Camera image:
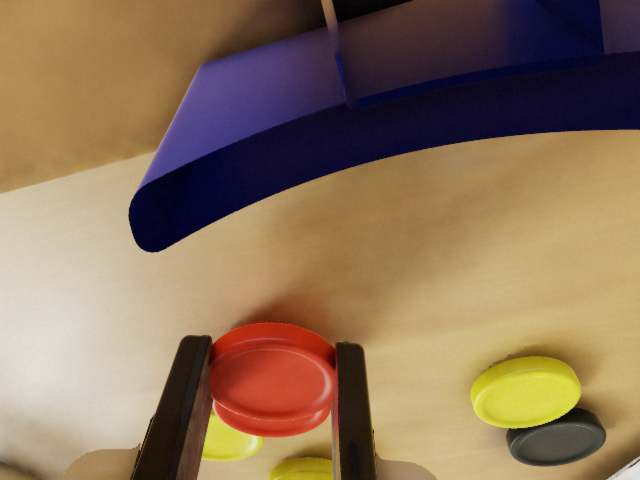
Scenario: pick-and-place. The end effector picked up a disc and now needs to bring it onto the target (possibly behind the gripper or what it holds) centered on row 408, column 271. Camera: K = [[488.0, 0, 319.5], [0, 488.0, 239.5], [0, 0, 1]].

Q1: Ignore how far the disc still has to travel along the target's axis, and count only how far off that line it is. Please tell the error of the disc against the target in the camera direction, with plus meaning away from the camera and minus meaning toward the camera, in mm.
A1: -19.4 mm
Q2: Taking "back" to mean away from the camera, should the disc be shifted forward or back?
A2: back
